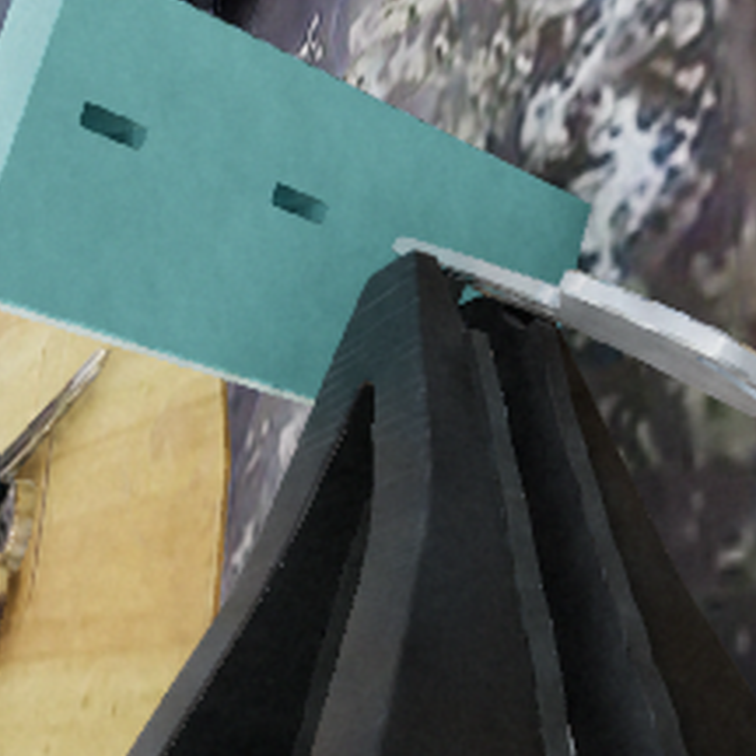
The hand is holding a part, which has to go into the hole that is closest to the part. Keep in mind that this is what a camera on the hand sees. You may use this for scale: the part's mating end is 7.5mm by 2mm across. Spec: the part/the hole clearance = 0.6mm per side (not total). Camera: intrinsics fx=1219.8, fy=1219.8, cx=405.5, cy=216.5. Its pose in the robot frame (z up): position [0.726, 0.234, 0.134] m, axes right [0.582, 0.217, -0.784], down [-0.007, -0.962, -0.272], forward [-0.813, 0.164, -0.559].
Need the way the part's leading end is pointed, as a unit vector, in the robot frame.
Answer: [-0.98, 0.19, -0.06]
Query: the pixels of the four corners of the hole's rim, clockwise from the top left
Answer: (277, 181), (328, 203), (322, 226), (270, 204)
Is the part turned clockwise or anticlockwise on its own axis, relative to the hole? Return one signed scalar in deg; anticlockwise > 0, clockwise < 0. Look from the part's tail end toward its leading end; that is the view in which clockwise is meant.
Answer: -9
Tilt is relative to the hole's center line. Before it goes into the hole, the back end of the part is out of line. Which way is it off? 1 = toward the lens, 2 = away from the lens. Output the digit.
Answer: 1
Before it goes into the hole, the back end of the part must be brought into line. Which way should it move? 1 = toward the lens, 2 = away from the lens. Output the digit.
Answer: 2
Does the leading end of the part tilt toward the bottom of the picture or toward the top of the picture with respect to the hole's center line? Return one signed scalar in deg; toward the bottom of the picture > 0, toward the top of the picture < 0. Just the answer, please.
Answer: -9
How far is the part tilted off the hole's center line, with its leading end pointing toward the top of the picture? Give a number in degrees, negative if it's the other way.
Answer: 9
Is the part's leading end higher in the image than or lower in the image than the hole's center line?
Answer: lower
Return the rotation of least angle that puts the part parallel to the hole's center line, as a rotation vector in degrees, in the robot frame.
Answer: [0, 4, 11]
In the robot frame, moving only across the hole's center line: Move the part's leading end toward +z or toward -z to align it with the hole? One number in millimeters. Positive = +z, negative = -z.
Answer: 1.1
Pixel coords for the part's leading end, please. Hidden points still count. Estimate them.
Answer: (400, 248)
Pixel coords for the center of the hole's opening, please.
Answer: (299, 204)
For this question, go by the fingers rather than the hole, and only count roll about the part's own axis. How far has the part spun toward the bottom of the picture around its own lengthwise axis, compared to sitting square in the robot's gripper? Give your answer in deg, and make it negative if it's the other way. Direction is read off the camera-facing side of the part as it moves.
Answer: -11
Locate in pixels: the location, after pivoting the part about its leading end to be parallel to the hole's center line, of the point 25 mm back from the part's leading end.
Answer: (541, 251)
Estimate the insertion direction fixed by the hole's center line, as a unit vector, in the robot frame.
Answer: [-1.00, 0.00, 0.00]
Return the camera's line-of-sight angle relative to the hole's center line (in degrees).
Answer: 31 deg
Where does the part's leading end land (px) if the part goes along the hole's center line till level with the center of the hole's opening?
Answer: (297, 245)
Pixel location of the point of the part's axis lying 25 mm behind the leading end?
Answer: (518, 291)
